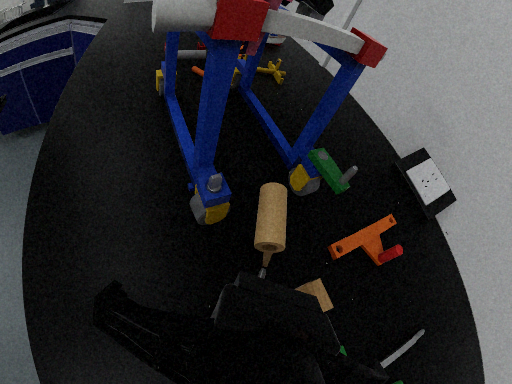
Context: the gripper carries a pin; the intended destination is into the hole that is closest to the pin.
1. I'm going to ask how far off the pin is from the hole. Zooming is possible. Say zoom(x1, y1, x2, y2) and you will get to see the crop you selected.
zoom(210, 200, 310, 300)
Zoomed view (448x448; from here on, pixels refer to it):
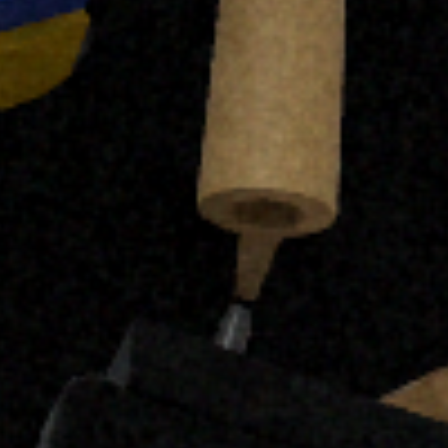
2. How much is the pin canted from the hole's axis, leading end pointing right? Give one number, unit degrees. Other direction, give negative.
12
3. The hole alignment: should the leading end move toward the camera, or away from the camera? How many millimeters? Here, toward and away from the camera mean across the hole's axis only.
Hard to tell from this view: probably between 10.0 mm toward and 1.0 mm away. I'd look again from closer, or from another side.
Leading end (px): (240, 308)
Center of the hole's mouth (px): (266, 213)
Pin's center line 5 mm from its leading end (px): (233, 331)
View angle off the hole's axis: 70°
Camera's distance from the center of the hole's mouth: 19.5 cm
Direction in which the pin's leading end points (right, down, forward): [0.30, -0.76, 0.57]
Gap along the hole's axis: 18.0 mm
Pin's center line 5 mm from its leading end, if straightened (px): (238, 333)
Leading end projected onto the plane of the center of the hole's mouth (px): (248, 222)
